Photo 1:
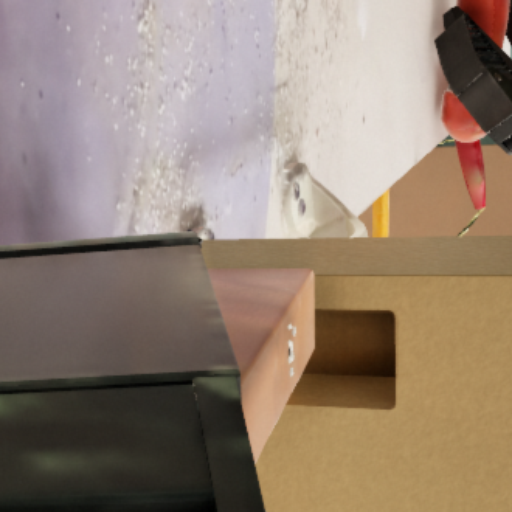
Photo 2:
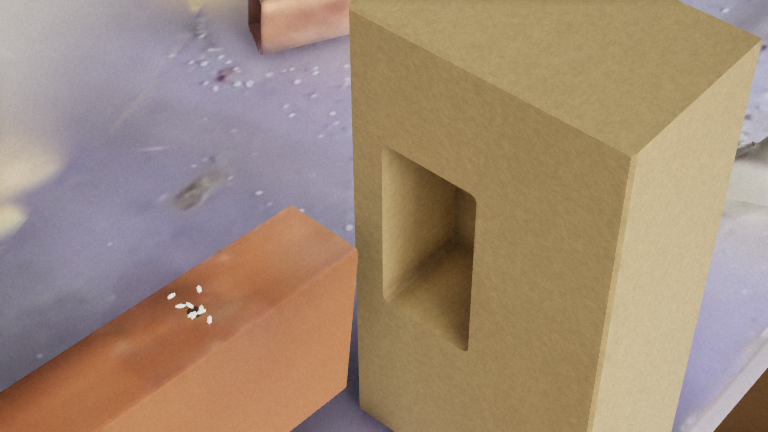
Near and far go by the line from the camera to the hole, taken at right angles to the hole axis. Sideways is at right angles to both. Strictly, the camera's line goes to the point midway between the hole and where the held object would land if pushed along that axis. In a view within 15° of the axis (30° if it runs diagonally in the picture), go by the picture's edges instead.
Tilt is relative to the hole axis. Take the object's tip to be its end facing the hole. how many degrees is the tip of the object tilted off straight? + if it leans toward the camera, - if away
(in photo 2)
-5°
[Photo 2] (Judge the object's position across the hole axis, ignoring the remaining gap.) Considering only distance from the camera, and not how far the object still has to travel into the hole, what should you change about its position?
Move it closer to the camera
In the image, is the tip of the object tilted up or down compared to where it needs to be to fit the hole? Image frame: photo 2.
down
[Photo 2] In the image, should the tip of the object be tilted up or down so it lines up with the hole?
up
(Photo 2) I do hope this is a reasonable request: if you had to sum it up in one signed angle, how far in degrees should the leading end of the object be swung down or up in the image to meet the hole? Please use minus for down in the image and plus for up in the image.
+4°
